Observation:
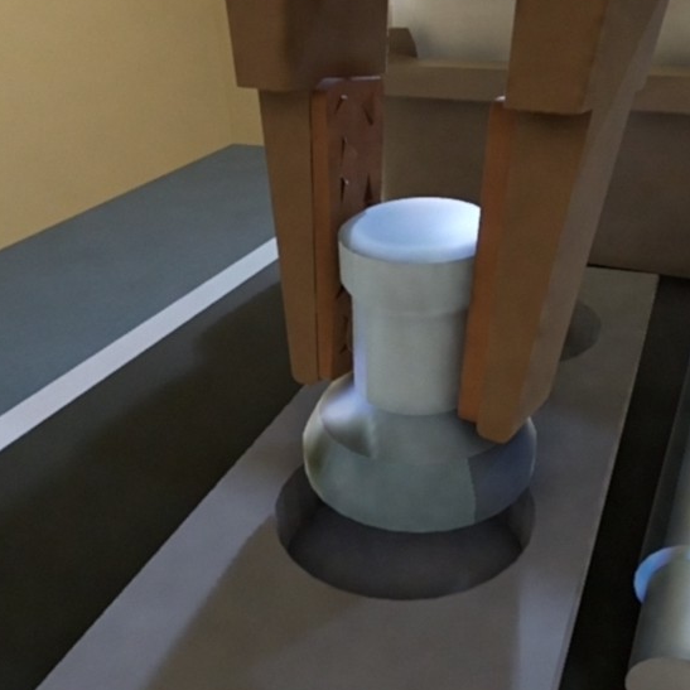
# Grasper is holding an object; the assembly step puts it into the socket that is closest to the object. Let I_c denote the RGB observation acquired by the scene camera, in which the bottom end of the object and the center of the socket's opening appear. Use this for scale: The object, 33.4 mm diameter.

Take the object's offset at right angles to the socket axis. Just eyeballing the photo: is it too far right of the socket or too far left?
It's too far right.
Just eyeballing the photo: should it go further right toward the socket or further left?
It should go further left.
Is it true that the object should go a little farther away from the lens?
No
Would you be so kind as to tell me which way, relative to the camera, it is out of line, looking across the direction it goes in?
Away from the camera
